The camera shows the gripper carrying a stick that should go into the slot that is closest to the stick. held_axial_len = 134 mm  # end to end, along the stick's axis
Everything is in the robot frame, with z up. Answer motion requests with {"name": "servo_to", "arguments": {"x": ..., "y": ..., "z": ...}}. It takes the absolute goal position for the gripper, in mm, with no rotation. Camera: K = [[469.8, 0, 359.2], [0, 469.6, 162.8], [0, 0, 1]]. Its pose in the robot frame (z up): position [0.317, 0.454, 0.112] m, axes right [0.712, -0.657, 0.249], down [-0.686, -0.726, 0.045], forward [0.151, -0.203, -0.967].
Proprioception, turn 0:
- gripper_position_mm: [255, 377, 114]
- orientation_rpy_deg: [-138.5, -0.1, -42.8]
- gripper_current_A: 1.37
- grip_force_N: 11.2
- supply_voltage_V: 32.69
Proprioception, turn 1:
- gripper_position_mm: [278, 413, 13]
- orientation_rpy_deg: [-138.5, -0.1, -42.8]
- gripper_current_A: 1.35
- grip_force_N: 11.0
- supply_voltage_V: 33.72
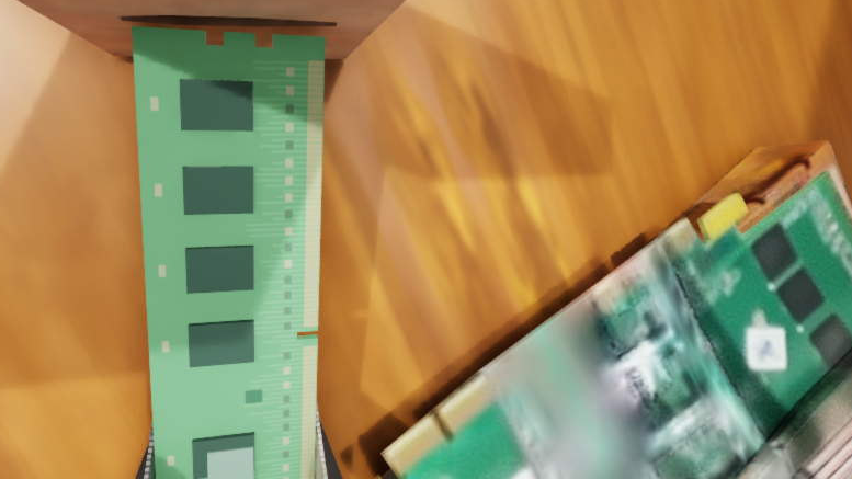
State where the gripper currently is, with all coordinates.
[278, 413, 13]

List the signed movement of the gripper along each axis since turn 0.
[23, 36, -101]

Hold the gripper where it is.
{"name": "servo_to", "arguments": {"x": 278, "y": 413, "z": 13}}

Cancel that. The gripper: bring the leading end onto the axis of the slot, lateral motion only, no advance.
{"name": "servo_to", "arguments": {"x": 278, "y": 413, "z": 15}}
